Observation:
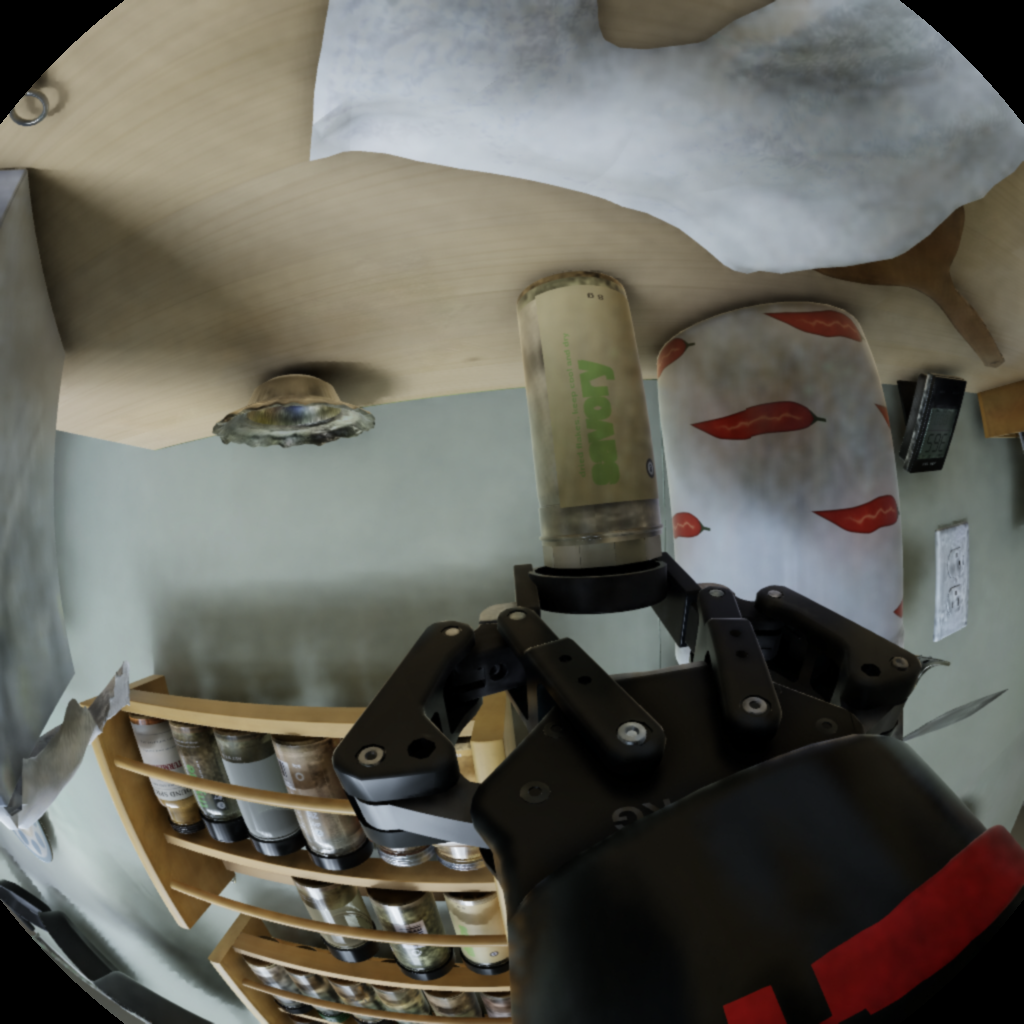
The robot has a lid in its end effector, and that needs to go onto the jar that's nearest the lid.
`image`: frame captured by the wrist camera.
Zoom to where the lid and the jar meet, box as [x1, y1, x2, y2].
[480, 470, 730, 720]
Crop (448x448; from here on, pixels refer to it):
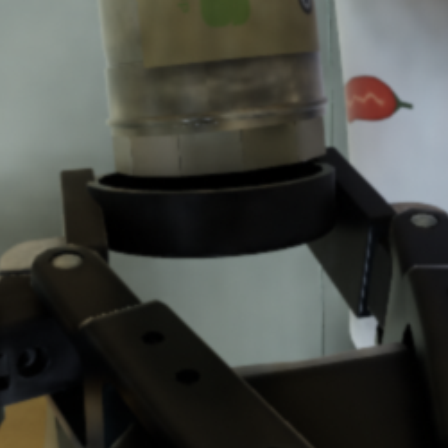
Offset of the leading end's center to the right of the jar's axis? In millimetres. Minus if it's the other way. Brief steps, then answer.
Leading end at (210, 173), jar at (221, 160)
Gap along the axis ≈ 2.0 mm
Pushed straight on, it lands at (209, 164)
Its miss has a component of 12.7 px to the left
Scale that way ≈ 4.88 px/mm
Offset = 12.7 / 4.88 = 2.6 mm
Final answer: -2.6
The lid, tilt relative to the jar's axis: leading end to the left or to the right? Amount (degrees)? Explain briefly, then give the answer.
Leading end at (210, 173)
10 mm back along its center line: (212, 222)
If it were straight, that would be at (214, 222)
The difference has a component of 1.9 px to the left
At about 4.92 px/mm, that's 1.9 / 4.92 = 0.4 mm
Its tail end leans asin(0.4 / 10) = 2° that way, so its leading end points to the right
Final answer: Right, 2°
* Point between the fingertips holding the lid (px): (196, 195)
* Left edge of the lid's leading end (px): (87, 179)
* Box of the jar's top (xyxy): [117, 146, 326, 176]
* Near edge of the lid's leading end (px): (210, 192)
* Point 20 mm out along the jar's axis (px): (229, 254)
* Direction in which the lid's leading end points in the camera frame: [-0.06, -1.00, 0.01]
